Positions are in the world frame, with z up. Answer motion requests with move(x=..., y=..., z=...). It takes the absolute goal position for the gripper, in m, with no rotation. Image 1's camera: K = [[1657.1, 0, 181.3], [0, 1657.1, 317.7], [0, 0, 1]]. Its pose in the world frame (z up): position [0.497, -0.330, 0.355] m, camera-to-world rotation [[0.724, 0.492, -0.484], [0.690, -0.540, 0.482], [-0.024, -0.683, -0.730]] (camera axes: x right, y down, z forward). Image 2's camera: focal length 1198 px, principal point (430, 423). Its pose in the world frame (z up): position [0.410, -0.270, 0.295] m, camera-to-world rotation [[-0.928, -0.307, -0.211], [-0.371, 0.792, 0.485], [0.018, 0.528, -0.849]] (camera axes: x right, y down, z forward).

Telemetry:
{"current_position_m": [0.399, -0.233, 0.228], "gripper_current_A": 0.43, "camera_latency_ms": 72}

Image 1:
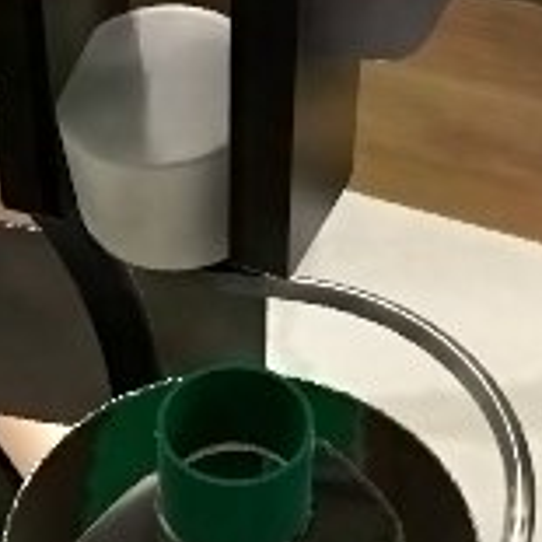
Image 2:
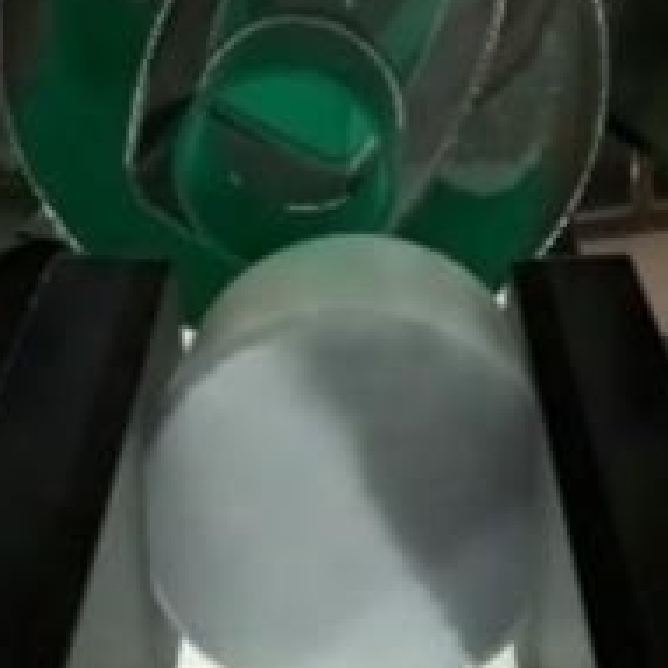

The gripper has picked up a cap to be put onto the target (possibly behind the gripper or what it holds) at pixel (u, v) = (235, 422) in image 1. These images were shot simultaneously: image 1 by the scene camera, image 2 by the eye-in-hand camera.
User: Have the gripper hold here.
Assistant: move(x=0.399, y=-0.233, z=0.228)

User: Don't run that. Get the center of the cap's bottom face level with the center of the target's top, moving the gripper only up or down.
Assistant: move(x=0.399, y=-0.233, z=0.192)
